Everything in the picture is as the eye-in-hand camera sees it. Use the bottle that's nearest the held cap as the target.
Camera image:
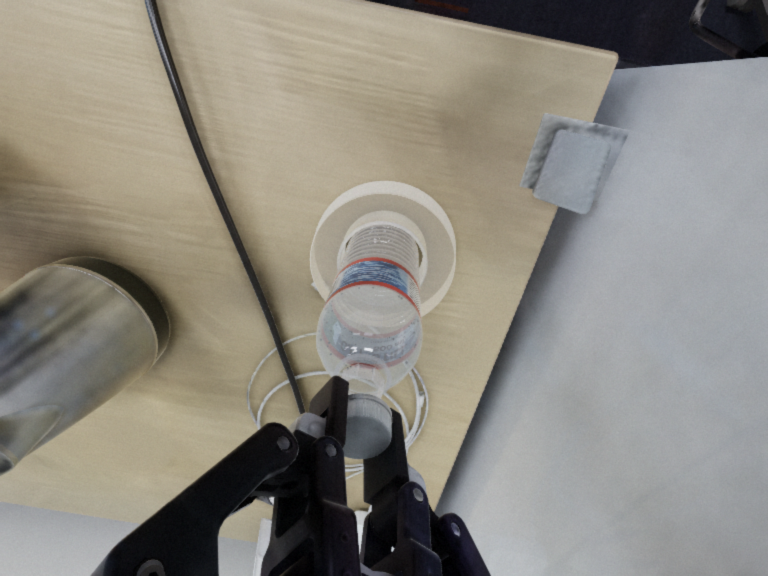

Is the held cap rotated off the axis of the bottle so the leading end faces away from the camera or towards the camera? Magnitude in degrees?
away, 1 degree
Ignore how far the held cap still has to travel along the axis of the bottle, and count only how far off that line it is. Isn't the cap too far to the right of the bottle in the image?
Yes
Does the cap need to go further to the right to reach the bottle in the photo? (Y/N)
N
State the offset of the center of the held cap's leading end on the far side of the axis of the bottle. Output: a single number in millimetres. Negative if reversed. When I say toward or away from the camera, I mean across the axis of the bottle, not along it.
-3
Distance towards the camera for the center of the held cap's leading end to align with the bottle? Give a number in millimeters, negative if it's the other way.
-3
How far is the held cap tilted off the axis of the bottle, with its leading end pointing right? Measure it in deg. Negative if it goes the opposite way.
-5
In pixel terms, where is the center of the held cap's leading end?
[360, 416]
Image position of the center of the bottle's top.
[360, 392]
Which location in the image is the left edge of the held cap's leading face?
[328, 414]
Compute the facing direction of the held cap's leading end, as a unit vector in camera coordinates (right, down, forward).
[-0.03, -0.47, 0.88]
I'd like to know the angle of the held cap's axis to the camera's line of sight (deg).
47 degrees
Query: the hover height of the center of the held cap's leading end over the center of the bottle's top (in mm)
18 mm
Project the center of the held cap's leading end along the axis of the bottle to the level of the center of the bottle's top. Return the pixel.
[364, 388]
